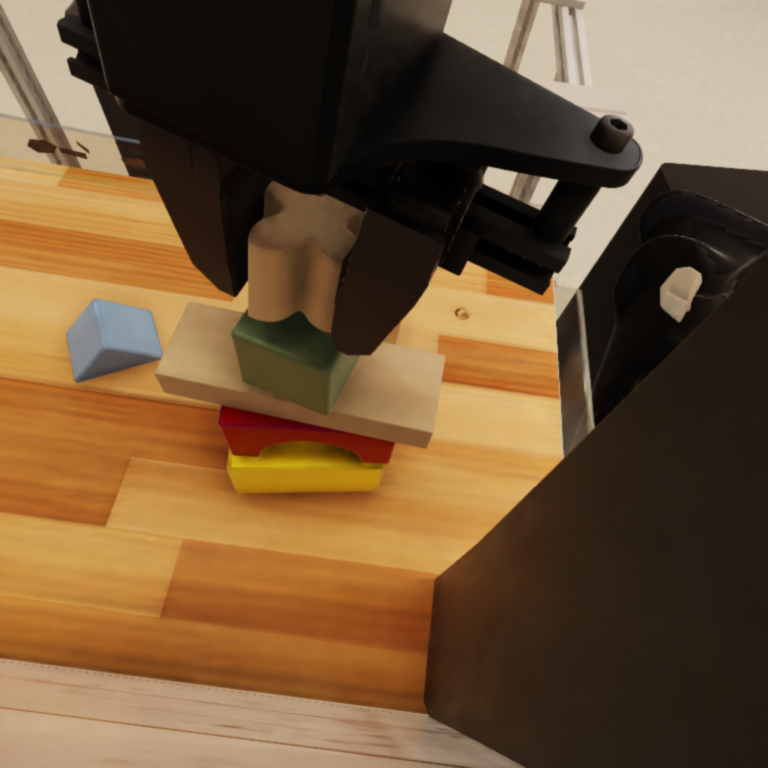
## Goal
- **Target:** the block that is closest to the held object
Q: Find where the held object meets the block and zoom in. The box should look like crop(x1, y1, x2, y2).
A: crop(170, 200, 400, 430)
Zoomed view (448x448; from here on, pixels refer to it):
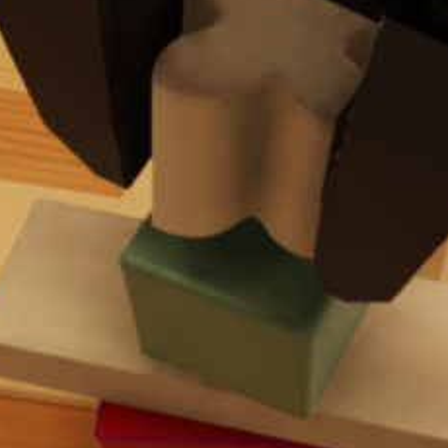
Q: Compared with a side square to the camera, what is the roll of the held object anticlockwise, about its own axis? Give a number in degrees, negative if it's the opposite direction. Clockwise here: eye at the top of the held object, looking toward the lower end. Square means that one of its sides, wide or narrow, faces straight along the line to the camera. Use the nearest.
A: -3
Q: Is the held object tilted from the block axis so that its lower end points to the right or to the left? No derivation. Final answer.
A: left
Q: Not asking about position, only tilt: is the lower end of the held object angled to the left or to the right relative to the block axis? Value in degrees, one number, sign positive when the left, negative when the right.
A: +7
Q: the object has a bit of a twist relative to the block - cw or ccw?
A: ccw
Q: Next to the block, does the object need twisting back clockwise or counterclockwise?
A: clockwise
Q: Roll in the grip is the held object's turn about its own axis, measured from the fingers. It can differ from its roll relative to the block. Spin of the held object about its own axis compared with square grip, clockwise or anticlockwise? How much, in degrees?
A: anticlockwise, 18°
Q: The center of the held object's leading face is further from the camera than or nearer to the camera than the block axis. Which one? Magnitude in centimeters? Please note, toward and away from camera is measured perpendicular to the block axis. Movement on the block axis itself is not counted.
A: further, 0.01 cm
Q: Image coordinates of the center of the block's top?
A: (259, 217)
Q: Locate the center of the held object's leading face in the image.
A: (260, 177)
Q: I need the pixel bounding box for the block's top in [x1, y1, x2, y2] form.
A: [114, 111, 393, 337]
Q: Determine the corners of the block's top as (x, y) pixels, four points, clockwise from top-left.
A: (216, 111), (393, 181), (308, 337), (114, 256)
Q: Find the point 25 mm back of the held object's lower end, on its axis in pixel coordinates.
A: (280, 32)
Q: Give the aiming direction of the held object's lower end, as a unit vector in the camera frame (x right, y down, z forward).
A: [-0.22, 0.50, 0.84]
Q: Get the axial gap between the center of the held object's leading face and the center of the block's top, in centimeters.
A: 0.86 cm
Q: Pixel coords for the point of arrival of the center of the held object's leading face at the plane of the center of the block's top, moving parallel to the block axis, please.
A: (262, 216)
